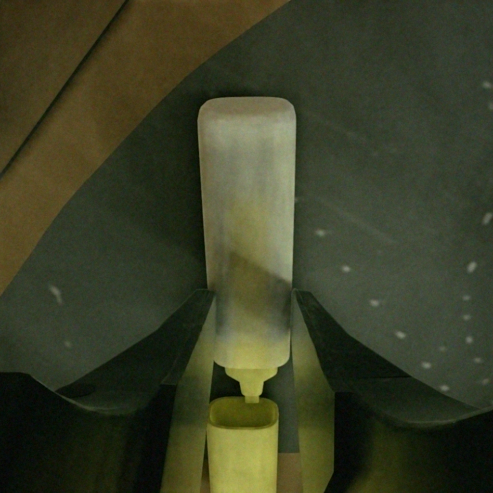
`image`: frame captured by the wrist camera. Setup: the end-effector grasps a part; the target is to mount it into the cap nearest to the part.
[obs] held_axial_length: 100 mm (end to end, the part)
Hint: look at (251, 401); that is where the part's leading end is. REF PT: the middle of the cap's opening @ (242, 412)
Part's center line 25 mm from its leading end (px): (250, 345)
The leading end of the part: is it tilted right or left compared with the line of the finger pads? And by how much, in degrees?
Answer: Right, 1°
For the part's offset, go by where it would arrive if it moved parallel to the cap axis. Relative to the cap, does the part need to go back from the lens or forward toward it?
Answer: Forward toward the lens, 2.4 mm.
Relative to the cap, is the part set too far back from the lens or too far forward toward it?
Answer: Too far back from the lens, 2.4 mm.
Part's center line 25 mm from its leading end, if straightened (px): (251, 338)
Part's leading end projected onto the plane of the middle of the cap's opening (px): (252, 407)
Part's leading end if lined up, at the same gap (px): (242, 406)
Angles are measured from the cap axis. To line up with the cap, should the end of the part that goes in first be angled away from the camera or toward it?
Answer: toward
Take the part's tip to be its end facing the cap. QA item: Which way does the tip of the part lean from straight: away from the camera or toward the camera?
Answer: The tip leans 8° away from the camera.
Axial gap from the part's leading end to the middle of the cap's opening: 2.3 mm
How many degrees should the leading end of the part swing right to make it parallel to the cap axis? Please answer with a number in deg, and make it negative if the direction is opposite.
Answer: -1
